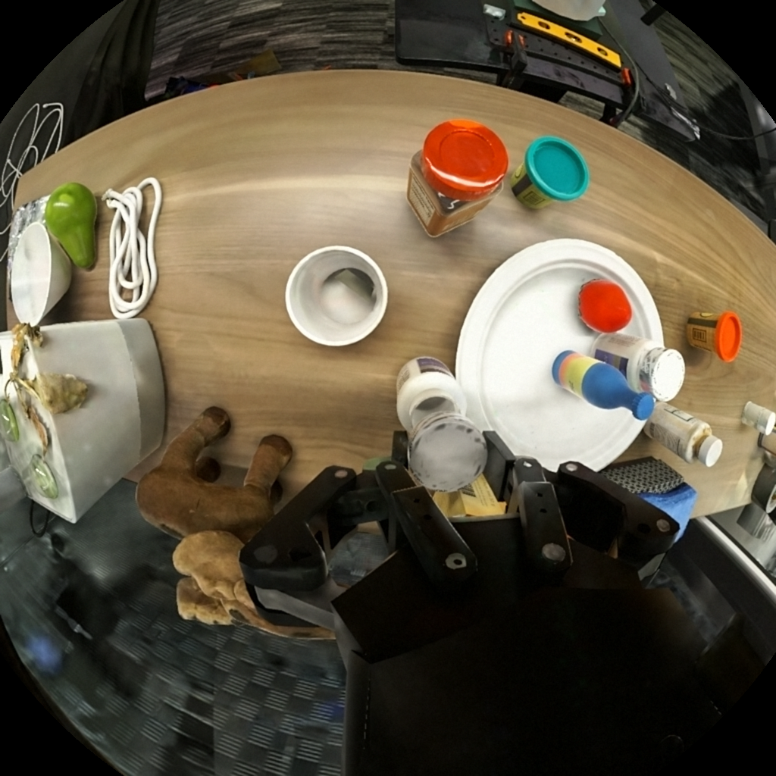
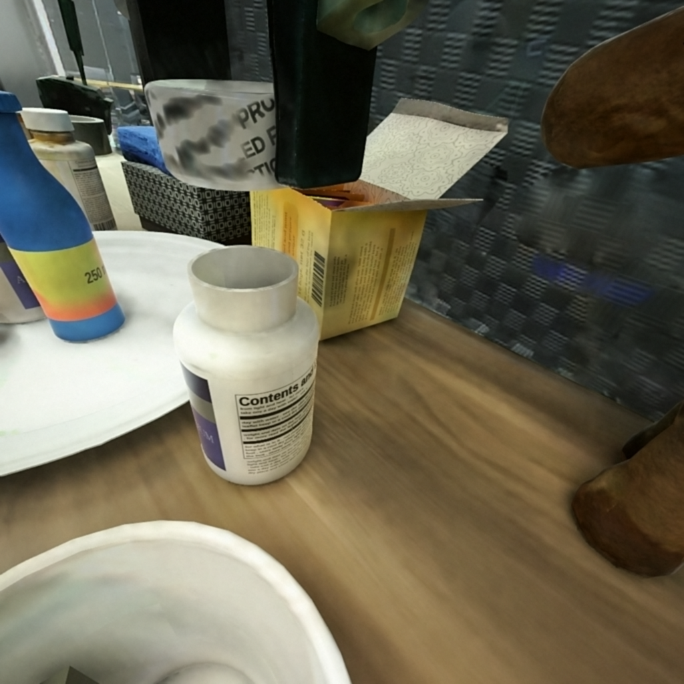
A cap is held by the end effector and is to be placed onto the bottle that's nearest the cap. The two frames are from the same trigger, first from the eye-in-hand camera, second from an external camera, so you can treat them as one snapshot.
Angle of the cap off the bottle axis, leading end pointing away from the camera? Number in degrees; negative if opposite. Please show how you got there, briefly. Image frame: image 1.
If it were straight, the cap would be seen about 27° from end-on
It's seen about 23° from end-on
Its rear end leans 27 - 23 = 4° toward the camera, so its leading end points away from the camera
=> +4
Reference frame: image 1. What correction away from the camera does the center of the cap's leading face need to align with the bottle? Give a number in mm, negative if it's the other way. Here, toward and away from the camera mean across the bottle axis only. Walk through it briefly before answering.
Image 1: leading end at [444, 445], bottle at [436, 419]
Image 2: leading end at [249, 169], bottle at [245, 265]
Let g be the gap along the axis, d the offset away from image 1's camera, and s the offset to the right in image 1
s ≈ 0.0 mm
In image 1 it looks 14.3 mm out along the axis: 0.38 g + 0.92 d = 14.3
In image 2 it looks 23.8 mm out along the axis: 0.91 g + 0.34 d + 0.23 s = 23.8
Solving: g = 24.1 mm, d = 5.6 mm
=> -5.6
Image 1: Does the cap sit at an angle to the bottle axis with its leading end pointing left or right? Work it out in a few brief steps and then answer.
Leading end at [444, 445]
10 mm back along its center line: [446, 452]
If it were straight, that would be at [446, 454]
The difference has a component of 0.6 px right
At about 2.0 px/mm, that's 0.6 / 2.0 = 0.3 mm
Its rear end leans asin(0.3 / 10) = 2° that way, so its leading end points left
=> left
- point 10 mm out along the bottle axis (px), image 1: [438, 426]
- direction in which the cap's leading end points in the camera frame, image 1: [0.02, -0.19, 0.98]
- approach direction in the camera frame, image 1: [0.02, -0.27, 0.96]
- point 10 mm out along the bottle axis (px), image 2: [242, 230]
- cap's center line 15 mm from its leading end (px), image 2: [240, 96]
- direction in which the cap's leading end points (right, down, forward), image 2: [-0.05, 0.75, 0.66]
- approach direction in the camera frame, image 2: [-0.11, 0.79, 0.60]
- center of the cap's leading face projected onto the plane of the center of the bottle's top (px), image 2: [255, 258]
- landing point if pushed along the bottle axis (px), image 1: [438, 427]
